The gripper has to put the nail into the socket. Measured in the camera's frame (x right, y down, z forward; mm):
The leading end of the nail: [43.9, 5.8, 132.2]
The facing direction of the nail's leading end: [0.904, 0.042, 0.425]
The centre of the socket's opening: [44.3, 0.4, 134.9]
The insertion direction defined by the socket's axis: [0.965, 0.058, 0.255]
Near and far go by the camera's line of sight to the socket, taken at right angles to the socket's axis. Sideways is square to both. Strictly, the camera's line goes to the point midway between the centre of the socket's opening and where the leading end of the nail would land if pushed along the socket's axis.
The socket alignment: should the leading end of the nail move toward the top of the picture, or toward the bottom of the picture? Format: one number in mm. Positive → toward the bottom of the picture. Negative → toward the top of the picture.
-5.4
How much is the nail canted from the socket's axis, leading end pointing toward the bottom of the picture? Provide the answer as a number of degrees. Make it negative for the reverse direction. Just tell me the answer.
-1
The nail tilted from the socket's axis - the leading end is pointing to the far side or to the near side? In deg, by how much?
10° to the far side
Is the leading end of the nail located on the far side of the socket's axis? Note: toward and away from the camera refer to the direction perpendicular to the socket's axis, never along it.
no
